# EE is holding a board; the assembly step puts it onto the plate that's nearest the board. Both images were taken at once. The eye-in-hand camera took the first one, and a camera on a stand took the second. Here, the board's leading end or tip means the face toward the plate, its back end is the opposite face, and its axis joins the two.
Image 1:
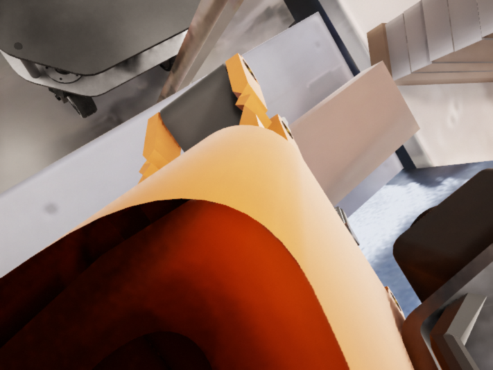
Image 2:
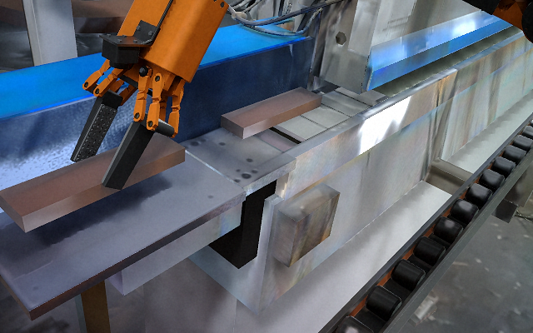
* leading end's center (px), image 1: [276, 186]
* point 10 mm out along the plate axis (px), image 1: [237, 188]

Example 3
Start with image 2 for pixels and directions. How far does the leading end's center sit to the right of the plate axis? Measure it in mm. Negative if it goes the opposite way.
-13.5
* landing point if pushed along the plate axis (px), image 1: [252, 188]
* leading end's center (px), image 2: [102, 181]
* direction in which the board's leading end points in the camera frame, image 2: [-0.12, 0.83, 0.54]
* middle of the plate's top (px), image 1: [232, 188]
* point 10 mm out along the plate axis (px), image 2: [118, 200]
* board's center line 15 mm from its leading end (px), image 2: [101, 169]

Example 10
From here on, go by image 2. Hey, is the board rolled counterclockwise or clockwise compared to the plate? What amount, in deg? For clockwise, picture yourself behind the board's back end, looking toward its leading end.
counterclockwise, 1°
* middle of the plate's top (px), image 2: [119, 207]

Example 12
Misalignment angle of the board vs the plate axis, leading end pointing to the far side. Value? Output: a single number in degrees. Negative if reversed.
0
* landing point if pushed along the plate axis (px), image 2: [105, 208]

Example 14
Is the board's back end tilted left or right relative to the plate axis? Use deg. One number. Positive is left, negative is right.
0
